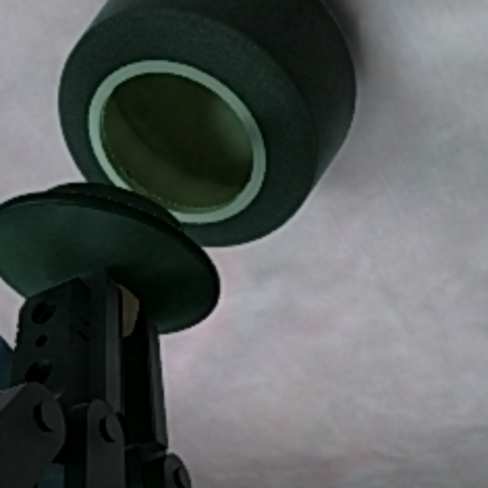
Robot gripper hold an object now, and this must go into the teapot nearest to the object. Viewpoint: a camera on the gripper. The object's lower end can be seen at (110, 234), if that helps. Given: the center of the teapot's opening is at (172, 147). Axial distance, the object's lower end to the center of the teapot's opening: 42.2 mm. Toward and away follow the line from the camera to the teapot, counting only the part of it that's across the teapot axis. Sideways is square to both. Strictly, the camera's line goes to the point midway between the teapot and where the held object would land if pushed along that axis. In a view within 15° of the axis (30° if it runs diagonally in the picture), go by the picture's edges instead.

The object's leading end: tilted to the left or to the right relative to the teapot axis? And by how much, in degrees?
left, 15°
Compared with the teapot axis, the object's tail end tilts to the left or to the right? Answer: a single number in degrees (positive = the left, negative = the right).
-15
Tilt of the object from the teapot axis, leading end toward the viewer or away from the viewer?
toward
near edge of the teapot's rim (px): (213, 90)
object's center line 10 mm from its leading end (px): (99, 266)
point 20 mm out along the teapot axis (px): (145, 185)
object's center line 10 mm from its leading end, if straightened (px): (91, 259)
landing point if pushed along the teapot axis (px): (172, 148)
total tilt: 16°
